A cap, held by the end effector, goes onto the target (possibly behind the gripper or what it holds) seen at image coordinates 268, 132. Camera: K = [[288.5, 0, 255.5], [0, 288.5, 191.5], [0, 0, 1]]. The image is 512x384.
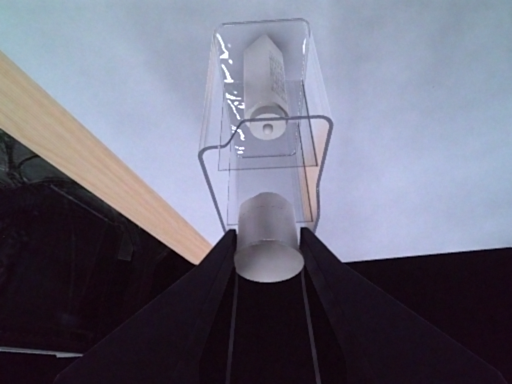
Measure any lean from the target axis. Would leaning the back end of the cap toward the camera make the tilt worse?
Yes
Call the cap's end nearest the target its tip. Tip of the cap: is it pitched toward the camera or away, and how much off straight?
Away, 13°
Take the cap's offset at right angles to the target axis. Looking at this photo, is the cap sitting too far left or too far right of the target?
It's sitting too far left.
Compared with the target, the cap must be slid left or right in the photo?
Right
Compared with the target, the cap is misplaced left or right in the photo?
Left
